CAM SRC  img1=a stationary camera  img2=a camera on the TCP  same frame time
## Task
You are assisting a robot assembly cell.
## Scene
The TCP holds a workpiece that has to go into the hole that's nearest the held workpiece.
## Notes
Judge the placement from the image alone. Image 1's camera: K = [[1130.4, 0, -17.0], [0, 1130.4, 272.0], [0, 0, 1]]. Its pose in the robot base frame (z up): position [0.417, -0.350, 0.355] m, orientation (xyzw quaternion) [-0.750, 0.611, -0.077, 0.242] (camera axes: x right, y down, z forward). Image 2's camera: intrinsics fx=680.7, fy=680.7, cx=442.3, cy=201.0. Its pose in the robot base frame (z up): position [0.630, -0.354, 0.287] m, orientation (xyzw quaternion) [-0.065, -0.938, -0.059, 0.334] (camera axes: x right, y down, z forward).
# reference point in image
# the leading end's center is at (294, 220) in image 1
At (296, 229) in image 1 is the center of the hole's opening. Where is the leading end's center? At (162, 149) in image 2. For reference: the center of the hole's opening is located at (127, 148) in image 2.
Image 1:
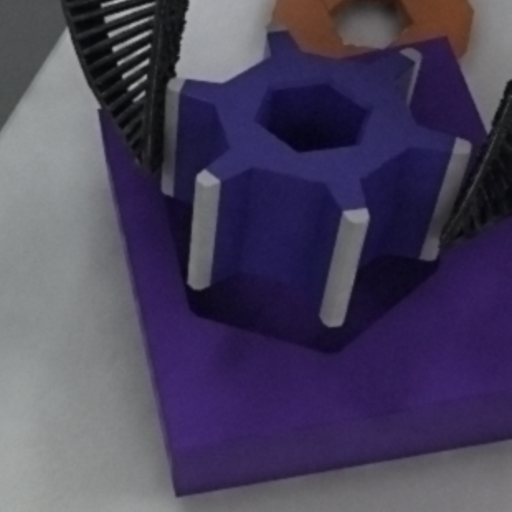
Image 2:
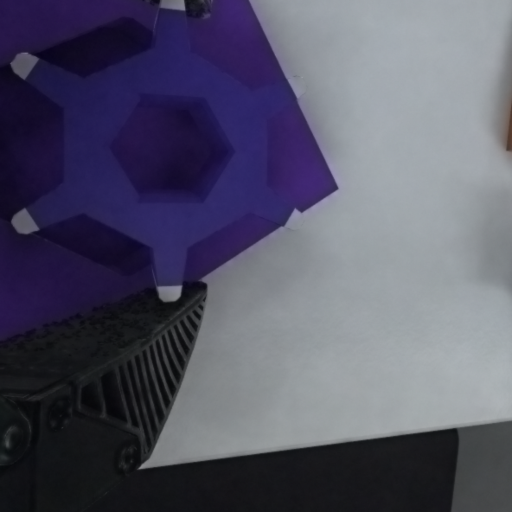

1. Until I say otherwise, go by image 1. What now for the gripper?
Tilt the workpiece's tail end 2° left and 14° closer to the camera, pivoting on its leading end. Shift the workpiece 5 mm farther from the camera. Then guide it straight in.
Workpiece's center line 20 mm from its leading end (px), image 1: (304, 164)
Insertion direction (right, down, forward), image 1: [0.18, 0.46, 0.87]
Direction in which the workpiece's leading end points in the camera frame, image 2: [-0.42, -0.07, 0.90]
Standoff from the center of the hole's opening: 14 mm
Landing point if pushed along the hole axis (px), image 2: (147, 148)
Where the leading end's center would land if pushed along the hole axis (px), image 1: (291, 246)
